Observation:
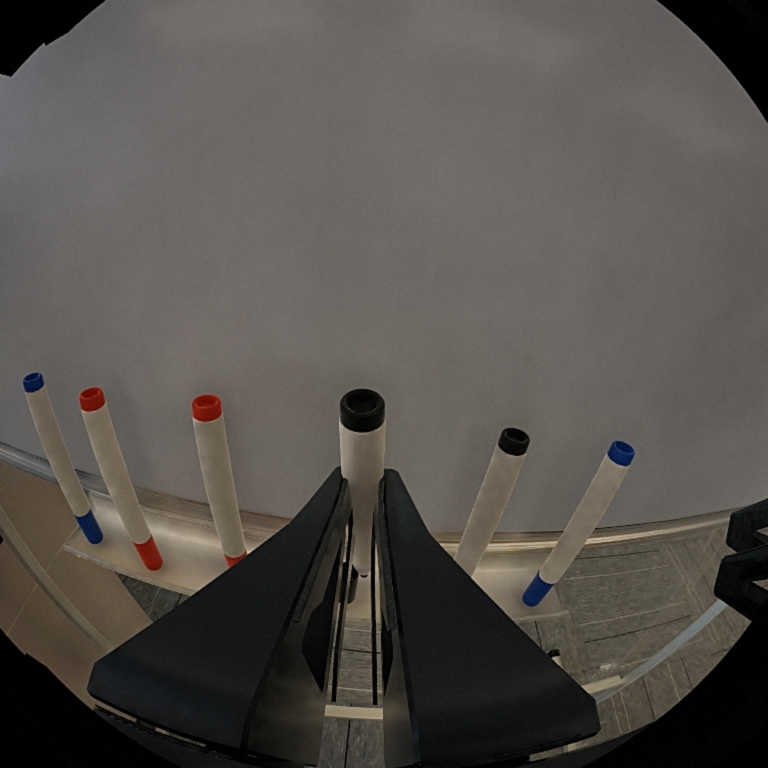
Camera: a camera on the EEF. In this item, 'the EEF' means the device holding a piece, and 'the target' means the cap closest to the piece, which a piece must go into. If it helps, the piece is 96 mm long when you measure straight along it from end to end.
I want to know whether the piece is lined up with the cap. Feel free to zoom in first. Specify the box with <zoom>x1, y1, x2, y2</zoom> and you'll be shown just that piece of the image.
<zoom>320, 510, 420, 610</zoom>
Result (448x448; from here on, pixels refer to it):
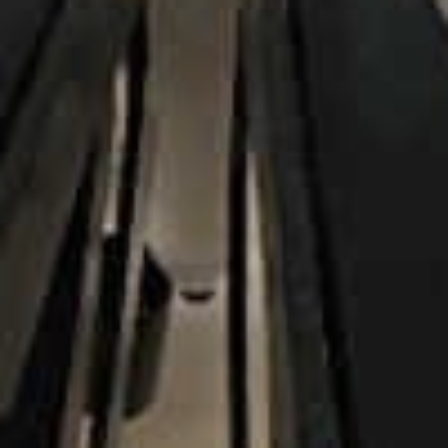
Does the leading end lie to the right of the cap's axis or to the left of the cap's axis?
Right
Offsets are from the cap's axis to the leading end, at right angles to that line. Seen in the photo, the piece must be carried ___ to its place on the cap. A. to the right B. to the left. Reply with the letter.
B
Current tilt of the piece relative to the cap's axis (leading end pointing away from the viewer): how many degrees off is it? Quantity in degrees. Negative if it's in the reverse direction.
10.0
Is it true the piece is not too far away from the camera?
Yes
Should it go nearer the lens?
No
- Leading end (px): (197, 296)
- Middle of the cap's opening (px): (119, 274)
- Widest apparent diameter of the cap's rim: 93 px
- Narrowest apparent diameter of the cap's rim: 75 px
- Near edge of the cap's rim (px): (114, 313)
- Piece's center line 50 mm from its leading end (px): (192, 23)
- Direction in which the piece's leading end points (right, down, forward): [-0.04, 0.80, 0.61]
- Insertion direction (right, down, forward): [-0.11, 0.88, 0.46]
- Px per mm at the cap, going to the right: 10.5
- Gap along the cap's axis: 0.26 cm
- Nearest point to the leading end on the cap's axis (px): (120, 260)
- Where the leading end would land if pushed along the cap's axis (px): (195, 310)
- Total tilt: 10.7°
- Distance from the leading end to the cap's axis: 0.81 cm
